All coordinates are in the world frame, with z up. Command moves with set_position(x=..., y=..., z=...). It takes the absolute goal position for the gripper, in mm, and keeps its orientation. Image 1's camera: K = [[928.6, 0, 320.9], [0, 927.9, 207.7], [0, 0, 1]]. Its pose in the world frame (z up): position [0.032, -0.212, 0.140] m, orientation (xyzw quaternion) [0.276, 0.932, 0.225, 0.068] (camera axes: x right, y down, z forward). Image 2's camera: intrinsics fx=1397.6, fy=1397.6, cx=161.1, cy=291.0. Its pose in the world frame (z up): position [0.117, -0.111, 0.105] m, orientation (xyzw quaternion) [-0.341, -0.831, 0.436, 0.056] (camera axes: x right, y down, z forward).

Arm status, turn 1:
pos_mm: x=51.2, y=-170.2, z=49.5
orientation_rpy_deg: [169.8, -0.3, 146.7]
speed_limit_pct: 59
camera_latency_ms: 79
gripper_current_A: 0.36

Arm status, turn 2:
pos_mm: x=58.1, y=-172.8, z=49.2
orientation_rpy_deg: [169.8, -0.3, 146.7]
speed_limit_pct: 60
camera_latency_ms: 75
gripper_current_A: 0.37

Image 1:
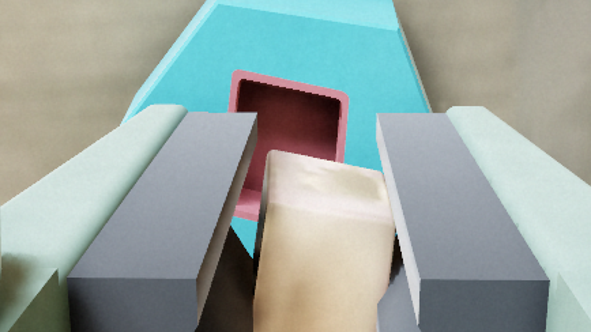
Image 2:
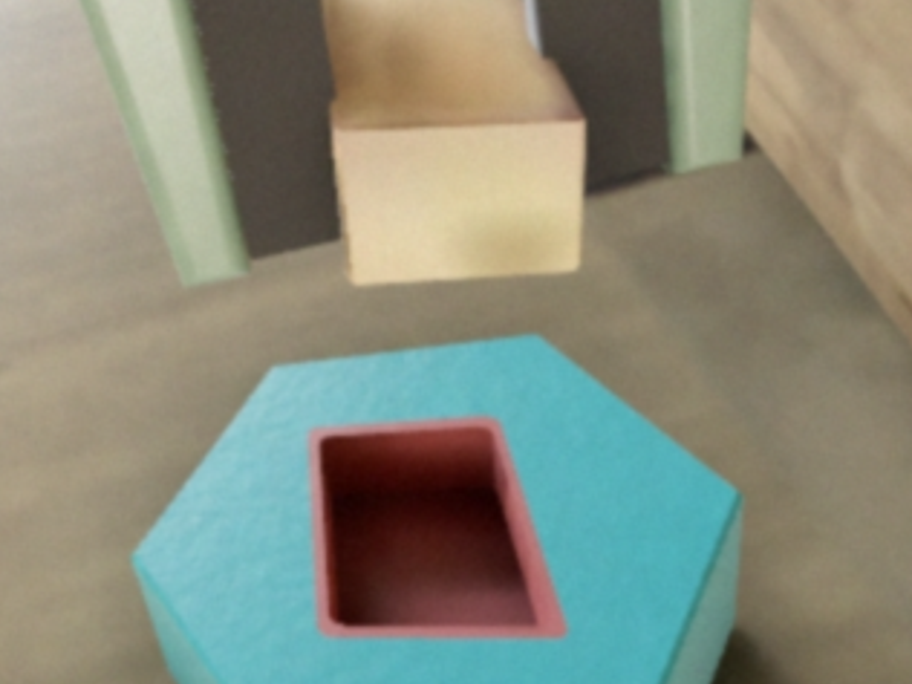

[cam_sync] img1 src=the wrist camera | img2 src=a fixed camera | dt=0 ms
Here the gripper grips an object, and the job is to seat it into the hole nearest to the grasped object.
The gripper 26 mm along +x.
set_position(x=84.1, y=-172.8, z=49.2)

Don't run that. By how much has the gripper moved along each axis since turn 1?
x=6.9, y=-2.6, z=-0.3

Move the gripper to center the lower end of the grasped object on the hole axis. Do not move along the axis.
set_position(x=64.0, y=-172.9, z=49.2)

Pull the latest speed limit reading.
60%
